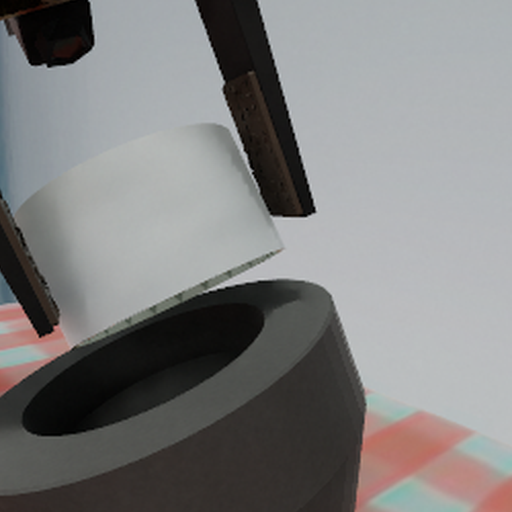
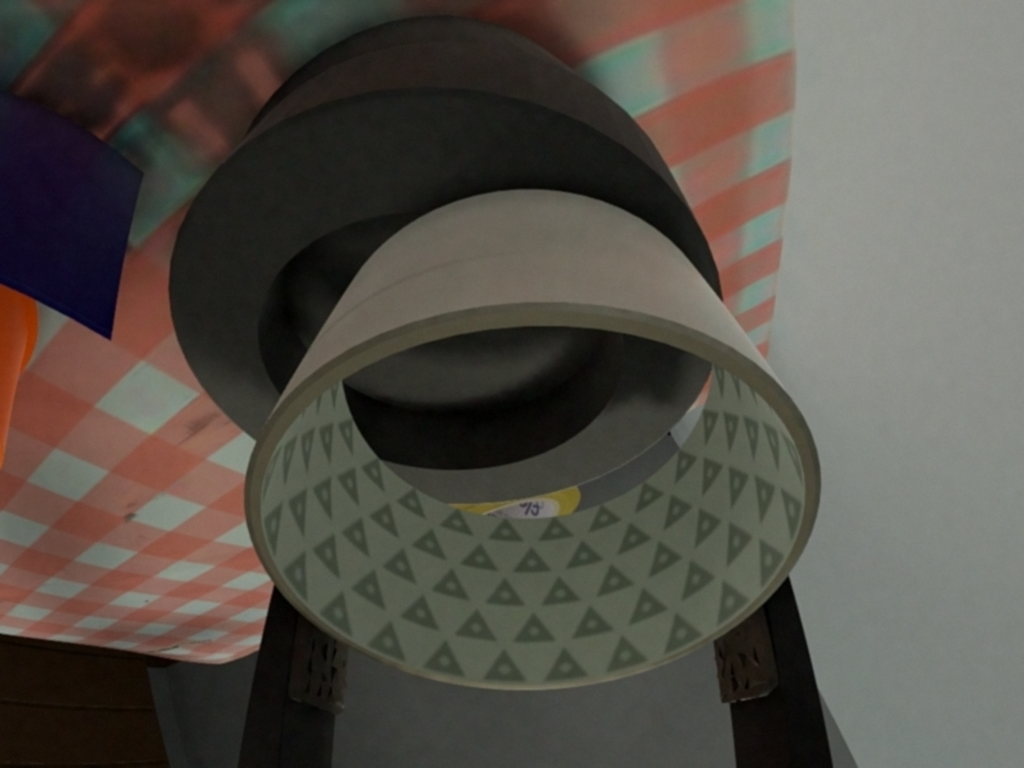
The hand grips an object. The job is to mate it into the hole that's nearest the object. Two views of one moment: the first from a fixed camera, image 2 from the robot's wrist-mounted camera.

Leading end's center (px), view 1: [181, 298]
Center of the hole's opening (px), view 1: [145, 359]
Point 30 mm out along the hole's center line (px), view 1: [108, 277]
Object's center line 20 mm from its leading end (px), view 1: [156, 246]
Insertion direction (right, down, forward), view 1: [0.35, 0.90, 0.25]
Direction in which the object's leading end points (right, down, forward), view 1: [0.43, 0.90, -0.01]
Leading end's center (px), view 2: [528, 391]
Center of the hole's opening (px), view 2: [437, 373]
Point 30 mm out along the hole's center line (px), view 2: [426, 489]
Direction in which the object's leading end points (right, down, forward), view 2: [0.00, -0.56, 0.83]
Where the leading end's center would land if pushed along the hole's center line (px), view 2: [526, 347]
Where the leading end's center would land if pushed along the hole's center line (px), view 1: [194, 329]
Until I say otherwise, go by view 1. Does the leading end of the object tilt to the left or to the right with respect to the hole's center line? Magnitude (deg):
2.0 degrees right
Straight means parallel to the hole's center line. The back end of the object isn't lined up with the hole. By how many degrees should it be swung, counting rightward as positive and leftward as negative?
+2.0°
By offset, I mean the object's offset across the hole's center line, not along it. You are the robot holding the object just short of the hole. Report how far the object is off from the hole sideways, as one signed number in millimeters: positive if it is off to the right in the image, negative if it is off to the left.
+19 mm
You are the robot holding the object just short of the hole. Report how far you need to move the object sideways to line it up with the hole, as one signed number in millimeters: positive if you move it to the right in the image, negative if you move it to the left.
-19 mm
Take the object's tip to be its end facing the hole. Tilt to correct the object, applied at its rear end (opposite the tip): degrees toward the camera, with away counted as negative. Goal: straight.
15.3°
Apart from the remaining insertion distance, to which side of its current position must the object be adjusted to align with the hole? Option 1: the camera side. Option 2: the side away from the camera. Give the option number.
1
